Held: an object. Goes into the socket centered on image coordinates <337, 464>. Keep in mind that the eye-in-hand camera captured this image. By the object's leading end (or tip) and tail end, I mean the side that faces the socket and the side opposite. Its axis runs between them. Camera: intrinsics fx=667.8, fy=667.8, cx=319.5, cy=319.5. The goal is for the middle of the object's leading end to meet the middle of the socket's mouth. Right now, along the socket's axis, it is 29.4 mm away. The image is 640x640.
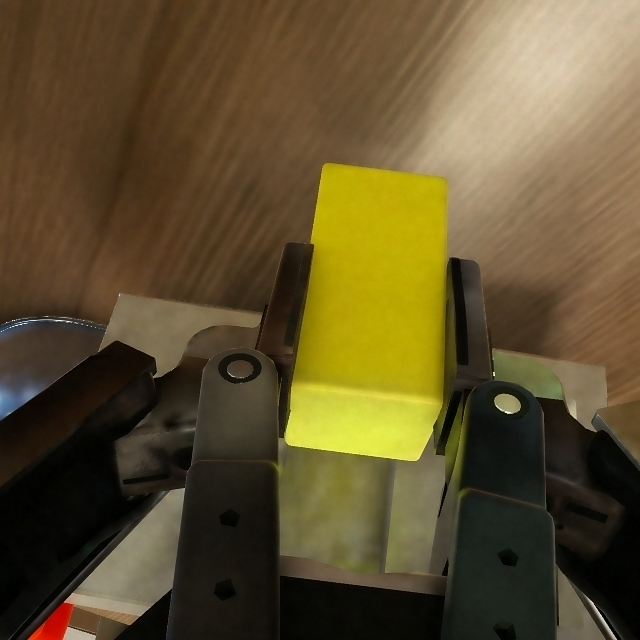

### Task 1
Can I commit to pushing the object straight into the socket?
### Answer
Not yet. Swing the object's tail end 4 degrees closer to the camera, pivoting on its leading end. Turn it 3 degrees clockwise, as seen from its tail end. Move the object 0.9 mm left and 22.2 mm closer to the camera. Then guide it straight in.

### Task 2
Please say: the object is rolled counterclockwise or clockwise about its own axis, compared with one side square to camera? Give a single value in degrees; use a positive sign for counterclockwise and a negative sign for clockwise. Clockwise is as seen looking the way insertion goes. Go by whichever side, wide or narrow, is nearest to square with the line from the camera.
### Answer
5

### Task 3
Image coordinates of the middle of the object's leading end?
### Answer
(361, 341)

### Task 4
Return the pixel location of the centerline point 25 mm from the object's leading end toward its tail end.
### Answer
(374, 279)

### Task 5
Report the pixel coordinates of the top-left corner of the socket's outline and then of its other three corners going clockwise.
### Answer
(300, 356), (405, 372), (382, 594), (258, 573)

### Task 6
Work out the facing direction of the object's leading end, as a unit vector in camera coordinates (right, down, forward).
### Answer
[-0.05, 0.55, 0.83]

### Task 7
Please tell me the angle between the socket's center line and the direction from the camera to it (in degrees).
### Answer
18 degrees

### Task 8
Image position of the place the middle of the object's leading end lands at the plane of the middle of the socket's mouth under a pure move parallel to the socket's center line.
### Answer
(353, 390)

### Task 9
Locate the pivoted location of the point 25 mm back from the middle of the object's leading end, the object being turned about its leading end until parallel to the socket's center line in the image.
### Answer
(371, 285)
